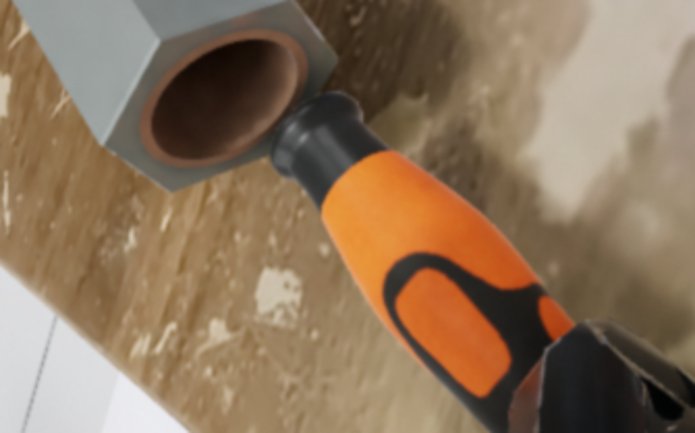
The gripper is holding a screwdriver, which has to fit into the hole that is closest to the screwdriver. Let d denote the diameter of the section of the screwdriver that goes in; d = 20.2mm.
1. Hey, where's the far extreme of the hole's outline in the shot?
(254, 138)
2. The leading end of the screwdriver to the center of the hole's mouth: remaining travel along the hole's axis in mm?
3.0 mm
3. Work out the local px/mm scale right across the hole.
7.2
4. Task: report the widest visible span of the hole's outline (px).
162 px
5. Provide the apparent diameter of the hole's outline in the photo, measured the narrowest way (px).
98 px
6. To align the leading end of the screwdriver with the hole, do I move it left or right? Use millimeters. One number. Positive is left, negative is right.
+7.5
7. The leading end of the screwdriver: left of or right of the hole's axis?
Right
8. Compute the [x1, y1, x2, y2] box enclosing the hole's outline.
[151, 39, 297, 159]
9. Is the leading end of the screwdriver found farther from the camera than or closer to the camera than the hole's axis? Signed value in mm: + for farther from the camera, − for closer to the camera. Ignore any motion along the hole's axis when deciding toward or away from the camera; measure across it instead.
+12.1
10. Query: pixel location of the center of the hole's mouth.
(226, 101)
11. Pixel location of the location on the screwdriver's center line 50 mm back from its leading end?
(523, 369)
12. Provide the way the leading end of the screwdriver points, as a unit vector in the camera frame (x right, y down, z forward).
[-0.61, -0.68, 0.40]
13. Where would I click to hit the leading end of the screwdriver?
(307, 126)
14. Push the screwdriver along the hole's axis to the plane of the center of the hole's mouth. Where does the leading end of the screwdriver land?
(297, 112)
